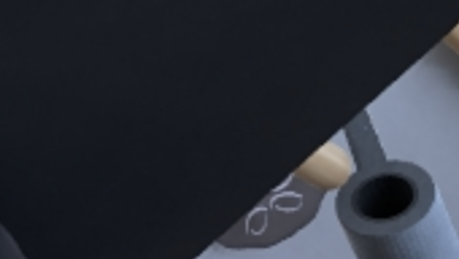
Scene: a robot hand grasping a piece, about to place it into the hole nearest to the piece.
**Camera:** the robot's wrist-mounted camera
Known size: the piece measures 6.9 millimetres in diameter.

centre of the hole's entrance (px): (384, 197)
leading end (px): (334, 171)
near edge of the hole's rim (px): (393, 217)
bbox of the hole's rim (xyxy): [356, 175, 413, 219]
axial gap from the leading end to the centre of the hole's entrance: 4.2 mm
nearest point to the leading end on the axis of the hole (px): (376, 178)
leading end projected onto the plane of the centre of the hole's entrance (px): (342, 189)

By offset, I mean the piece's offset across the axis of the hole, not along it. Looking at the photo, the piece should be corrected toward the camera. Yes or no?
Yes

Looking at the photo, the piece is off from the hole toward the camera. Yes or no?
No

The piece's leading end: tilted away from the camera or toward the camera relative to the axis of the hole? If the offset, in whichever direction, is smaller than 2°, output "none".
away

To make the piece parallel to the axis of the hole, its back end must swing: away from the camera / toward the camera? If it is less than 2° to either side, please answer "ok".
away
